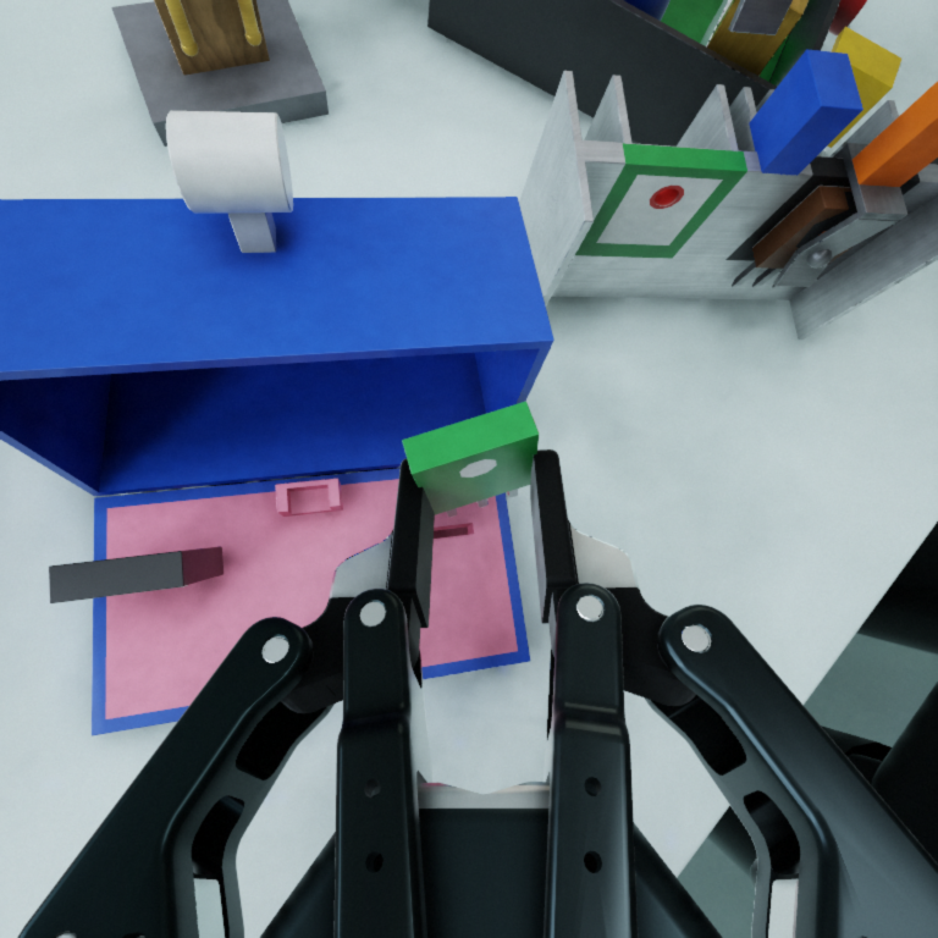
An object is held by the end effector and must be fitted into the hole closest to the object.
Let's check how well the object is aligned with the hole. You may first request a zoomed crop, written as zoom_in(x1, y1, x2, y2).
zoom_in(410, 350, 670, 610)
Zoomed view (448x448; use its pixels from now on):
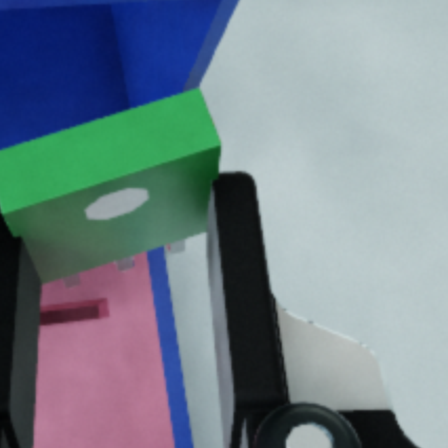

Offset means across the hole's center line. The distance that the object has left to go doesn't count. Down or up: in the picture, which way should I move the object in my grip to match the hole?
down

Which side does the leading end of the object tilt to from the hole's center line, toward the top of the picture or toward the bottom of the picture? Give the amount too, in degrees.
down, 7.9 degrees

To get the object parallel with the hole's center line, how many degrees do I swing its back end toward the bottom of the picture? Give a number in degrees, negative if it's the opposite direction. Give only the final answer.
+7.9

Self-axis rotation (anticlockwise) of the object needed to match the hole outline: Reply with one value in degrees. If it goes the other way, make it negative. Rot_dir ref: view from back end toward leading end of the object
-9.1

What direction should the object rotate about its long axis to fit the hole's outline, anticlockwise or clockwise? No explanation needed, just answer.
clockwise

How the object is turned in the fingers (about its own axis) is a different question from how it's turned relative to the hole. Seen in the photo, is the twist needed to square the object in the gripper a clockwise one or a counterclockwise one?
It's a clockwise twist.

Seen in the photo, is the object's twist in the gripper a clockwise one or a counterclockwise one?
It's a counterclockwise twist.

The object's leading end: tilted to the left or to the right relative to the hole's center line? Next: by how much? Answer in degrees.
right, 13.2 degrees

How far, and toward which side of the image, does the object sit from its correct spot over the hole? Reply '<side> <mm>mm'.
right 12.3mm

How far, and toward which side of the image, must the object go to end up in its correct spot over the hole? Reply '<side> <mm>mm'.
left 12.3mm
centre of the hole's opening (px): (49,314)
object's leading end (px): (125,268)
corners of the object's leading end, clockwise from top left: (68,281), (178,245), (181,255), (71,290)
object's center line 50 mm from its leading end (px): (104,161)
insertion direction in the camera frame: [-0.15, 0.22, 0.96]
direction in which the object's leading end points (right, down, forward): [0.08, 0.35, 0.93]

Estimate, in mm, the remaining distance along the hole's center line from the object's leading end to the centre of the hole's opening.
Unclear from nearly end-on: roughly 16 to 36 mm. A look from the side would settle it.
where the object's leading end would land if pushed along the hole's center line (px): (108,282)
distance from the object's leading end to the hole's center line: 14.1 mm
